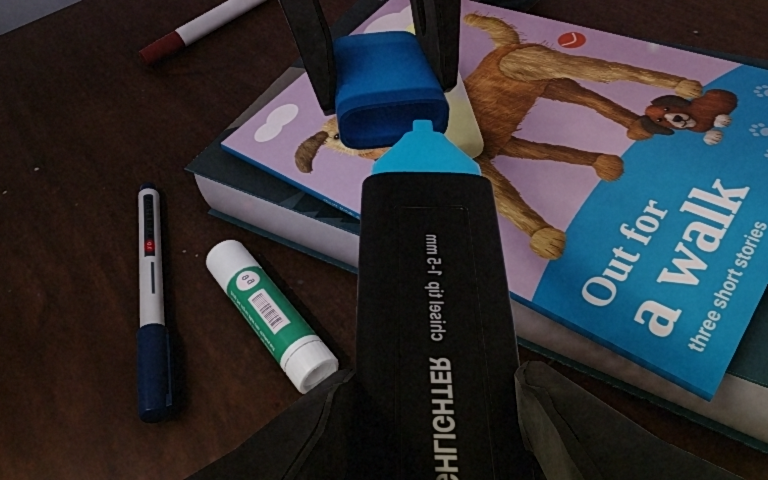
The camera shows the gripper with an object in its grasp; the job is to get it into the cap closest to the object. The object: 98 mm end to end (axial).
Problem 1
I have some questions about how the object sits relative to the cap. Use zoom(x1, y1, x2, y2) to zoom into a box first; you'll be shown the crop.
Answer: zoom(300, 40, 550, 290)
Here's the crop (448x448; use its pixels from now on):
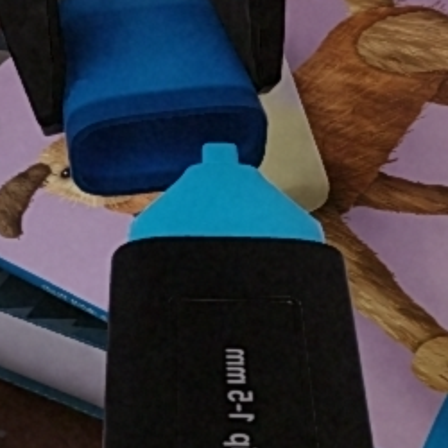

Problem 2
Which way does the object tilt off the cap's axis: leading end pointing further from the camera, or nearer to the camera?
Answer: Further

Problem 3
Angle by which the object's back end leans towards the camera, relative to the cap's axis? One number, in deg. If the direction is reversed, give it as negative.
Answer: +4

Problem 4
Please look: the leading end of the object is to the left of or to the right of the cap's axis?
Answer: Right

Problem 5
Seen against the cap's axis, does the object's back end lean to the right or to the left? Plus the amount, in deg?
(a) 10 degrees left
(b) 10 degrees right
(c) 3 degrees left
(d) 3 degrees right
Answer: a

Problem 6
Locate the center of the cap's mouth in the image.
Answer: [170, 152]

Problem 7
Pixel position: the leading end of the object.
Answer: [219, 146]

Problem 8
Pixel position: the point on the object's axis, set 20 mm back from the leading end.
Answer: [224, 248]

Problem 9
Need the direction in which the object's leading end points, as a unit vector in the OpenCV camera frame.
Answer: [0.01, -0.75, 0.66]

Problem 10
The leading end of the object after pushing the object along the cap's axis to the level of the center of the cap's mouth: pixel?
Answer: [217, 141]

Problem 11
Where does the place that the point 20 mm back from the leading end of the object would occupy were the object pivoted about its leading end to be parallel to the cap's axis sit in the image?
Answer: [255, 250]
